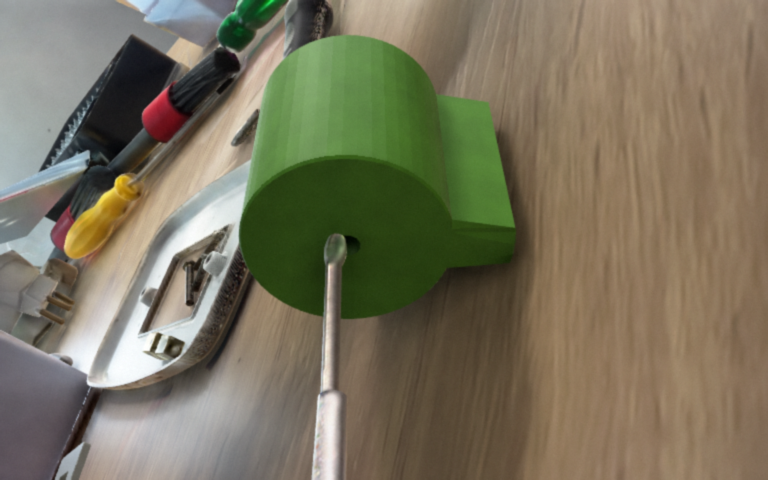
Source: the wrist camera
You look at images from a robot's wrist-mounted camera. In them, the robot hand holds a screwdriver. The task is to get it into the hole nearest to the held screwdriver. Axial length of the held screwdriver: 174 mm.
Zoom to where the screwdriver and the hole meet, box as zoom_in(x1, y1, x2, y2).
zoom_in(270, 180, 450, 360)
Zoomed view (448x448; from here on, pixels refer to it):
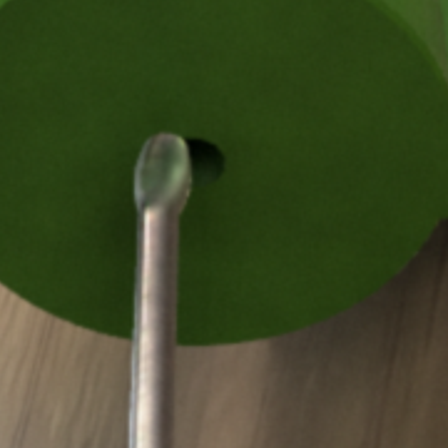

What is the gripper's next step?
Swing the screwdriver's tail end 8° closer to the camera, pivoting on its leading end. Move the screwdriver 2.0 mm right and 2.5 mm farther from the camera. Then push it straight in.

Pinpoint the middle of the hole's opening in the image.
(191,163)

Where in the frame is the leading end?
(165,146)

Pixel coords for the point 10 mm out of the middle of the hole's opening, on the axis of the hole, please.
(189,254)

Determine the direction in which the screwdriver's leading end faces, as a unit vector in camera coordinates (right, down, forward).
[0.00, -0.75, 0.66]

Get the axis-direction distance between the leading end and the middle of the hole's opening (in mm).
1.0

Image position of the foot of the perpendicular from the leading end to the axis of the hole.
(191,172)

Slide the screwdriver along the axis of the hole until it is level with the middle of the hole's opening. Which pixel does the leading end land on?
(165,137)

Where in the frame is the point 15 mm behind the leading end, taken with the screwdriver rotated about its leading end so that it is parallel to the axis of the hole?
(159,287)
